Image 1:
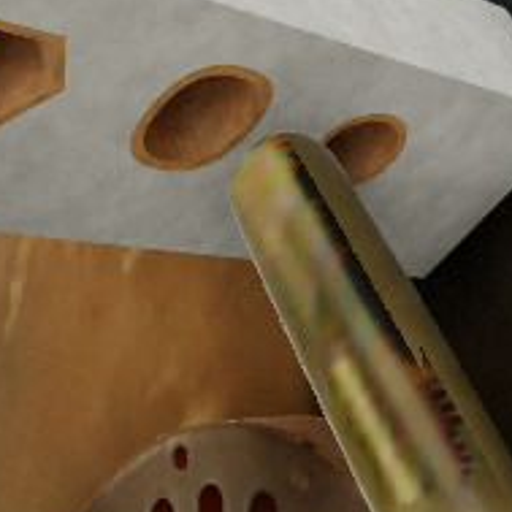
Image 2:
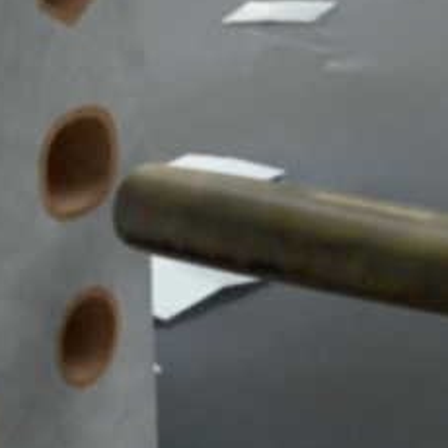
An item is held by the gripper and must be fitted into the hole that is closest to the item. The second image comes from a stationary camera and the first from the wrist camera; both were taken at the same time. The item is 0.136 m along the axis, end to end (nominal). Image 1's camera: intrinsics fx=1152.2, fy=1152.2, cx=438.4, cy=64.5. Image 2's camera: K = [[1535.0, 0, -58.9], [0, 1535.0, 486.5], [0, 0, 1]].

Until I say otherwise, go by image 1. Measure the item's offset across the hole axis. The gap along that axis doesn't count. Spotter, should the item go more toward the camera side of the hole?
Yes
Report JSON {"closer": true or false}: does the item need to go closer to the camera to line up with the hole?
{"closer": true}
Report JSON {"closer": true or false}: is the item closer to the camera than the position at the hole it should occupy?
{"closer": false}
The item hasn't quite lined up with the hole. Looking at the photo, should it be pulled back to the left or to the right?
It should be pulled back to the left.
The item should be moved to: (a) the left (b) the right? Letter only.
a
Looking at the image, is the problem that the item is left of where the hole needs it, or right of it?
It's right of it.
